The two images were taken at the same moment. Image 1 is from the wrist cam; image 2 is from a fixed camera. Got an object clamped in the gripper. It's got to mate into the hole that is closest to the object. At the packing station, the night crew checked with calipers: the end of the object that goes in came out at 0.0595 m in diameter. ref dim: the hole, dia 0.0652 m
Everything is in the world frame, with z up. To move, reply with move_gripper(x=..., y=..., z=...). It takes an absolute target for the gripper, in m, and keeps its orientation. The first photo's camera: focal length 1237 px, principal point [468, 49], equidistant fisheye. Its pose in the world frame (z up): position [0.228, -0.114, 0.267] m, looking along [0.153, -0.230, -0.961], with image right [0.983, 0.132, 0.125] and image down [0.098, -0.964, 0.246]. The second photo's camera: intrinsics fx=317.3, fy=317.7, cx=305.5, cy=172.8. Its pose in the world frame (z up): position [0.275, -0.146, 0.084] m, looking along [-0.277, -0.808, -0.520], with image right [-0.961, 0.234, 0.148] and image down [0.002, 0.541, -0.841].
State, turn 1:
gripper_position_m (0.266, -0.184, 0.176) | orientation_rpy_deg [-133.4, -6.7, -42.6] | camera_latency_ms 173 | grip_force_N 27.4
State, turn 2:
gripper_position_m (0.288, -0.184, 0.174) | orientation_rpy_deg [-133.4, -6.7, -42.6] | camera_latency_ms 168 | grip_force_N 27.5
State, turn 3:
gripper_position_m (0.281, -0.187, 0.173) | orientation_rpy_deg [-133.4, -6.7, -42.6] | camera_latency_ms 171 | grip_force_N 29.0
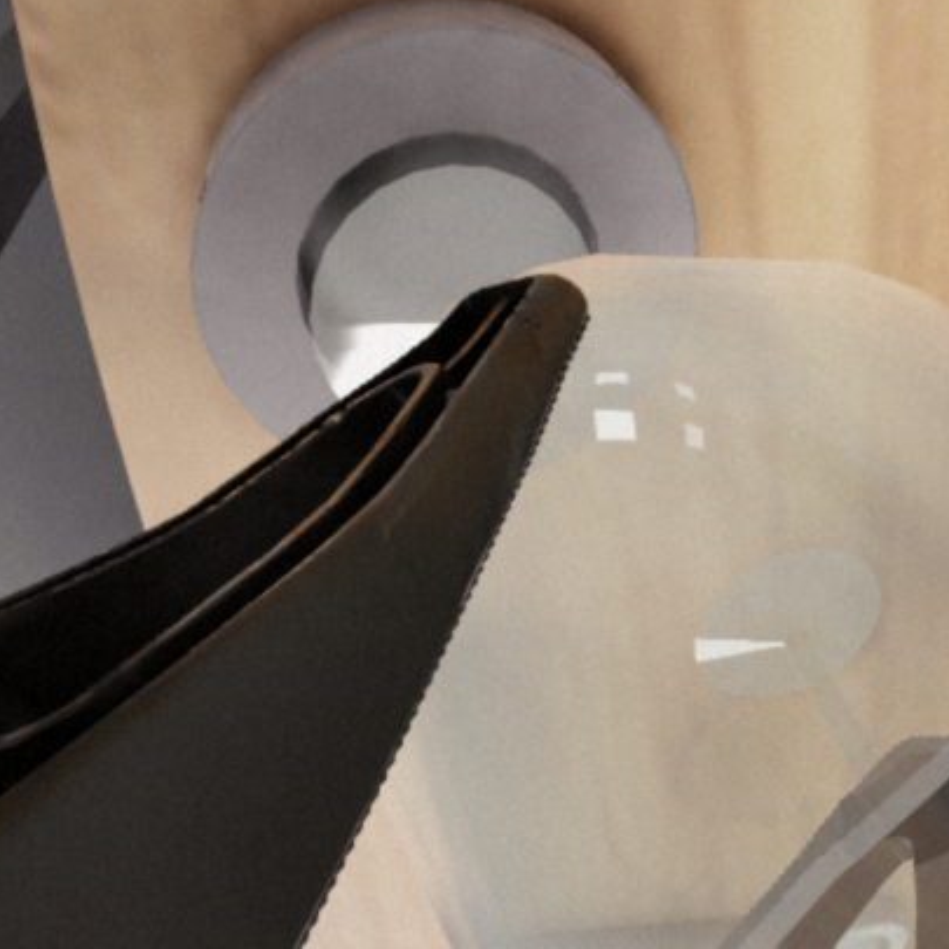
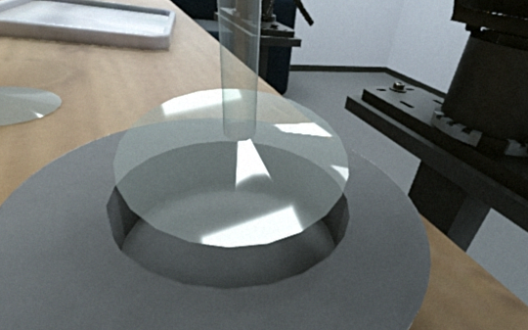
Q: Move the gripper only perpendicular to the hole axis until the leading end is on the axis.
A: move_gripper(x=0.281, y=-0.186, z=0.173)

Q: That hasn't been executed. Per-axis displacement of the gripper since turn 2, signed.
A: (-0.007, -0.003, -0.001)

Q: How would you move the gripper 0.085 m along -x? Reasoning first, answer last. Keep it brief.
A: Now at (0.281, -0.187, 0.173)
Move by (-0.085, 0.000, 0.000)
x: 0.281 - 0.085 = 0.196
y: -0.187 + 0.000 = -0.187
z: 0.173 + 0.000 = 0.173
Answer: move_gripper(x=0.196, y=-0.187, z=0.173)
